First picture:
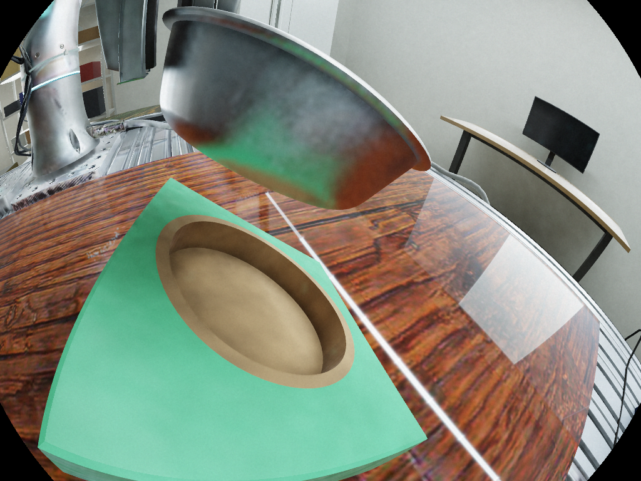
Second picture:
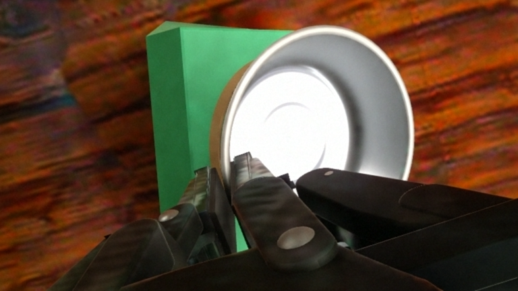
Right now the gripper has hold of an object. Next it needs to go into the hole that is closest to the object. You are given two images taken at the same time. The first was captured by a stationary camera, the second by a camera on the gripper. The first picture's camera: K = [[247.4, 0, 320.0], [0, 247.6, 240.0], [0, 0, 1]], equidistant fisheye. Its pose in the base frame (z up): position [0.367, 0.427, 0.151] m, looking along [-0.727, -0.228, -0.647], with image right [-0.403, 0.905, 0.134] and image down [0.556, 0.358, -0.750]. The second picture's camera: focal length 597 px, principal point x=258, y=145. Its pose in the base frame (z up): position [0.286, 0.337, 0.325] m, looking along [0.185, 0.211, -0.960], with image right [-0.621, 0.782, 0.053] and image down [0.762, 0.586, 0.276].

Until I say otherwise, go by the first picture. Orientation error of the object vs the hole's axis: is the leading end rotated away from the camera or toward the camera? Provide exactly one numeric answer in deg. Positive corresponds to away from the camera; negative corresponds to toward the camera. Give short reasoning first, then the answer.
Leading end at x=257, y=155
20 mm back along its center line: x=296, y=91
If it were straight, that would be at x=303, y=98
The difference has a component of 2.7 px toward the camera
At about 1.04 px/mm, that's 2.7 / 1.04 = 2.6 mm
Its back end leans asin(2.6 / 20) = 7° that way, so its leading end points away from the camera
So: 7
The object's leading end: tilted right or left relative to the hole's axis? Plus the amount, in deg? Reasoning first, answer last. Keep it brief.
Leading end at x=257, y=155
20 mm back along its center line: x=296, y=91
If it were straight, that would be at x=303, y=98
The difference has a component of 7.7 px left
At about 3.64 px/mm, that's 7.7 / 3.64 = 2.1 mm
Its back end leans asin(2.1 / 20) = 6° that way, so its leading end points right
So: right, 6 degrees
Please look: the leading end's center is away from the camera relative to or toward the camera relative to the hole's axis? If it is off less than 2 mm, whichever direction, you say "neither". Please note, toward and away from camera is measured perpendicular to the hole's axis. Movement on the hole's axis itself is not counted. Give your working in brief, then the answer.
The first picture: leading end at x=257, y=155, hole at x=267, y=285
The second picture: leading end at x=290, y=140, hole at x=283, y=144
Let g be the gap along the axis, d the offset away from the first picture's camera, and s the offset to the right in the first picture
s ≈ -25.0 mm
In the first picture it looks 24.4 mm out along the axis: 0.89 g + 0.45 d + 0.08 s = 24.4
In the second picture it looks -1.5 mm across the axis (down is positive): -0.97 d + 0.25 s = -1.5
Solving: g = 32.1 mm, d = -4.9 mm
So: toward
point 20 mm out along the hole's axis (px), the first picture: x=303, y=239
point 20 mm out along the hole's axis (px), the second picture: x=317, y=144
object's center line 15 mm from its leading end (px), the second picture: x=315, y=144
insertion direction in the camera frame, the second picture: [-0.63, -0.01, 0.78]
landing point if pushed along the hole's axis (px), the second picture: x=235, y=140
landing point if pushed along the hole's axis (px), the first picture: x=198, y=246
